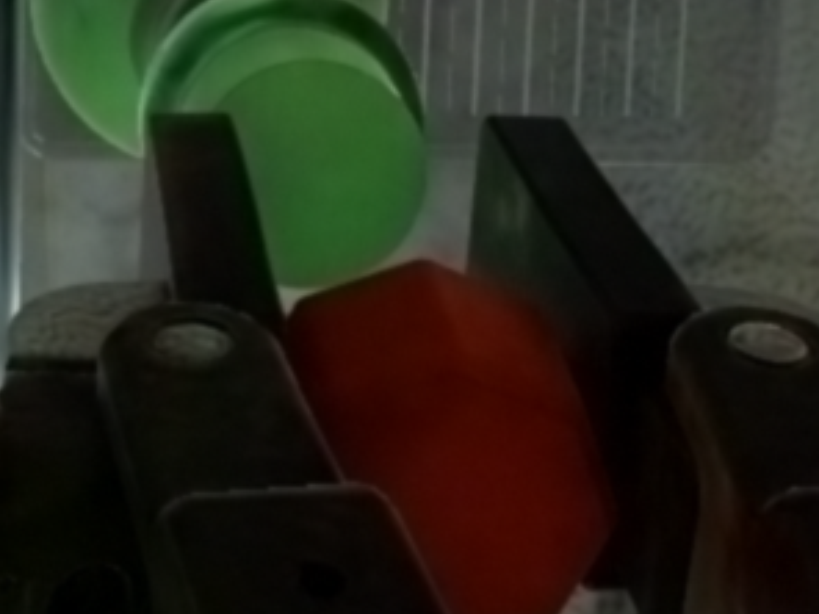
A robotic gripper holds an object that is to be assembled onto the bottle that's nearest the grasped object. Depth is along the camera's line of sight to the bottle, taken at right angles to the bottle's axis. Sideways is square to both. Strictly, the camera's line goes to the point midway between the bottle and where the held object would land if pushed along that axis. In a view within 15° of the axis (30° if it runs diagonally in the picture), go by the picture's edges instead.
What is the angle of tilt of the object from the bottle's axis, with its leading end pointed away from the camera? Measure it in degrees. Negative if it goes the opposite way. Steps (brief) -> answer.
Leading end at [408, 409]
10 mm back along its center line: [436, 492]
If it were straight, that would be at [438, 467]
The difference has a component of 22.0 px farther from the camera
At about 13.75 px/mm, that's 22.0 / 13.75 = 1.6 mm
Its rear end leans asin(1.6 / 10) = 9° that way, so its leading end points closer to the camera
=> -9

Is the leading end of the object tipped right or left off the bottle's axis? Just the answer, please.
right

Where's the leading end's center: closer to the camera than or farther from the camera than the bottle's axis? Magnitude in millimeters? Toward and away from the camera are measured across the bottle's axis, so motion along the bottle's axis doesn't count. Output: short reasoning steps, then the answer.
Leading end at [408, 409], bottle at [309, 175]
Gap along the axis ≈ 37.0 mm
Pushed straight on, it lands at [325, 248]
Its miss has a component of 71.8 px farther from the camera
Scale that way ≈ 10.49 px/mm
Offset = 71.8 / 10.49 = 6.8 mm
=> 6.8 mm farther
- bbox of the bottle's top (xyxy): [192, 58, 428, 291]
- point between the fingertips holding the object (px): [345, 217]
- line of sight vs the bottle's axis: 18°
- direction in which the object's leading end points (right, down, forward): [-0.03, -0.33, 0.94]
